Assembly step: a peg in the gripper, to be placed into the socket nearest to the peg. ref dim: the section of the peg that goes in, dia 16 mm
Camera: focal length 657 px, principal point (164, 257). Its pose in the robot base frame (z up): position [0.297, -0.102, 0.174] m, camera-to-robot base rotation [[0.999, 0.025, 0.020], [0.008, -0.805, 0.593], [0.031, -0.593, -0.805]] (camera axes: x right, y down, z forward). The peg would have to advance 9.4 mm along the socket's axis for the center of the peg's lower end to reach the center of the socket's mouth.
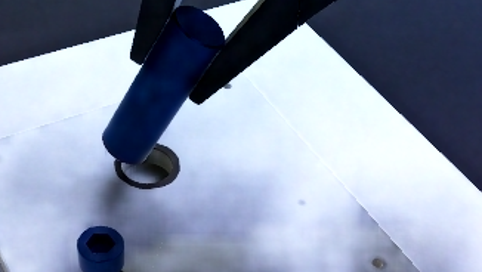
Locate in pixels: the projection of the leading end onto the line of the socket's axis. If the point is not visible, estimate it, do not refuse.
(147, 144)
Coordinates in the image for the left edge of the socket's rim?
(121, 164)
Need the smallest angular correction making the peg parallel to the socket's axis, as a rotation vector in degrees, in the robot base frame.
[0, -26, 0]
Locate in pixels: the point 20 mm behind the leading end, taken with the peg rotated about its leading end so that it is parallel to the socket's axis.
(123, 96)
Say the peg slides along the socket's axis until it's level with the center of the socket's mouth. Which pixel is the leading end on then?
(124, 166)
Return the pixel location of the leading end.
(124, 145)
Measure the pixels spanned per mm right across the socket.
3.0
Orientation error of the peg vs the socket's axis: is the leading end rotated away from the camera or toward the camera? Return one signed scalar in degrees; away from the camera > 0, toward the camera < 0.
1
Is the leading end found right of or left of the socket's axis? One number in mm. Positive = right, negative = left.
-7.3
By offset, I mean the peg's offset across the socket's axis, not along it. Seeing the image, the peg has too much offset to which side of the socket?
The left
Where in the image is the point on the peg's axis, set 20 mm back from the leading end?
(152, 102)
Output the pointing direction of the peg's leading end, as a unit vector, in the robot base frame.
[-0.43, 0.00, -0.90]
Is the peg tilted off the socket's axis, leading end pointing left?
yes
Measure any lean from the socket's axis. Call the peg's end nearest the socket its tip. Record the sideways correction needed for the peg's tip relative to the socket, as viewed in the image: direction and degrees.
Right, 26°
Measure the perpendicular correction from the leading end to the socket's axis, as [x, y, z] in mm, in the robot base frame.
[7.3, 1.1, 0.0]
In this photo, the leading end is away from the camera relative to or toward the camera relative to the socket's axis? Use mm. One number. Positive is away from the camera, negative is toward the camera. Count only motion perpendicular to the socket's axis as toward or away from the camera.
-0.8
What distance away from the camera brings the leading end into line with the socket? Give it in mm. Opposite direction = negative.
0.8
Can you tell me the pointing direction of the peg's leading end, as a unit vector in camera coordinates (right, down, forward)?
[-0.46, 0.53, 0.72]
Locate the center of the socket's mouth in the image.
(146, 164)
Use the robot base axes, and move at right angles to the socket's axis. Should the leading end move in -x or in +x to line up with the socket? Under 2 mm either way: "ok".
+x
